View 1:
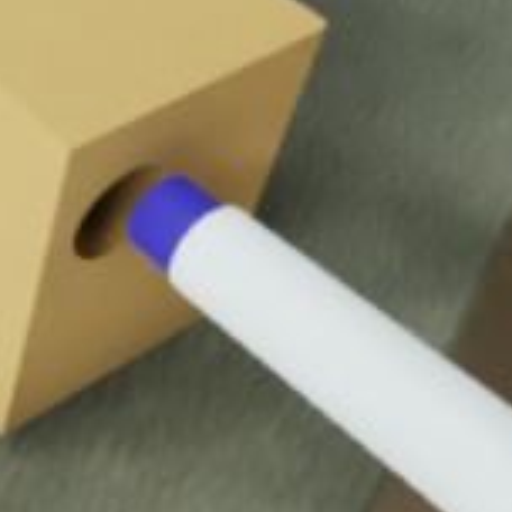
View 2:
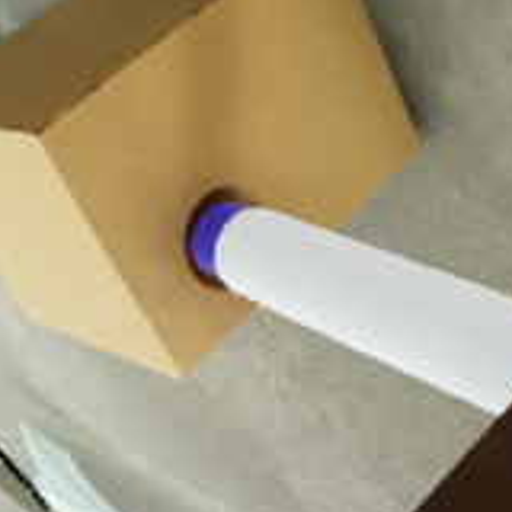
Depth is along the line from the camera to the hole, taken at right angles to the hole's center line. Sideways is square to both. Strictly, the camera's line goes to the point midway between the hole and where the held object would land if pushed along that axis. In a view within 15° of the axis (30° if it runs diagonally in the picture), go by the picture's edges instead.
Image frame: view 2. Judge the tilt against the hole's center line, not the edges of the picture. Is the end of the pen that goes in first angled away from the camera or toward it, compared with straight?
away
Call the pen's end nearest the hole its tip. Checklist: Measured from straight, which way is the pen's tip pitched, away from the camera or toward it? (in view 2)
The tip is pitched 3.8° away from the camera.
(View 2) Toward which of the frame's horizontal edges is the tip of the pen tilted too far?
Toward the top edge
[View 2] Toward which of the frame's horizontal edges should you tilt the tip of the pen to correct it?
Toward the bottom edge
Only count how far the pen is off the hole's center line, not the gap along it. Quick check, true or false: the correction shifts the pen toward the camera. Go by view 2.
False
